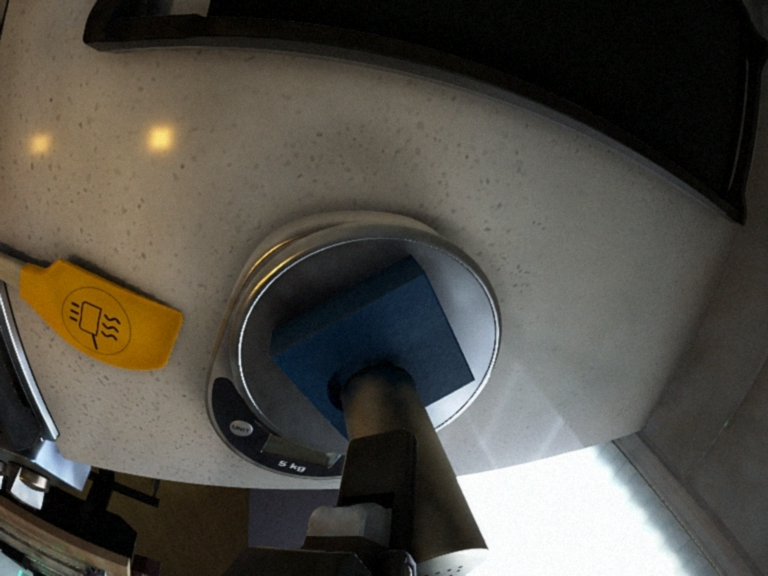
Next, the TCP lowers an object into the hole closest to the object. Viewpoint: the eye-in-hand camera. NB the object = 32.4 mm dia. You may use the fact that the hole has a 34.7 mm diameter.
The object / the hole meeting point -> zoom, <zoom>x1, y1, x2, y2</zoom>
<zoom>200, 246, 530, 576</zoom>
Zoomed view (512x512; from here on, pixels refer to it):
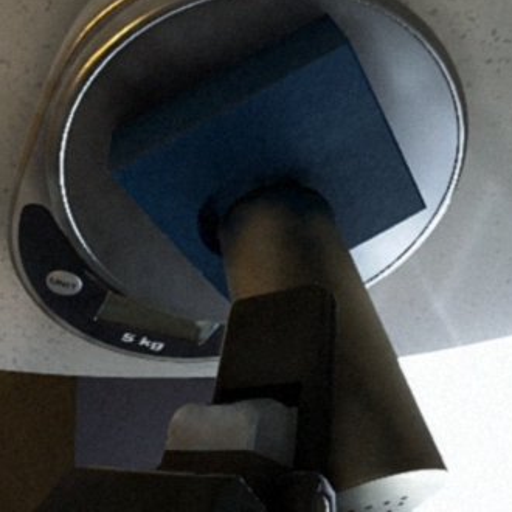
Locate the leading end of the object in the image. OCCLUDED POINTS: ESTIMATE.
(276, 229)
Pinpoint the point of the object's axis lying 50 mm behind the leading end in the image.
(324, 378)
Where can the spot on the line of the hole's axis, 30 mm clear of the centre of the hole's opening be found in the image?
(276, 297)
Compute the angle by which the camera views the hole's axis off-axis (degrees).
42°
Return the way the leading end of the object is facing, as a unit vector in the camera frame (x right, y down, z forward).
[-0.21, -0.41, 0.89]
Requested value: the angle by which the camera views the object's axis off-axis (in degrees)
43°
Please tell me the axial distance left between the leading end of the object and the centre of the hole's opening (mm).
9 mm
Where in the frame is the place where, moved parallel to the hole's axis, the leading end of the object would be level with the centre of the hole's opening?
(270, 209)
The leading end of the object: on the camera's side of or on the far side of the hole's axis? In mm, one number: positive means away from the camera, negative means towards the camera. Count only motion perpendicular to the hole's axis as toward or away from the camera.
-3
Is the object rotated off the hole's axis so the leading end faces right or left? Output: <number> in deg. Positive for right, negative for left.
0
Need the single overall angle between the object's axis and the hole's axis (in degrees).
1°
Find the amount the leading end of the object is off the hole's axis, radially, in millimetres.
6 mm
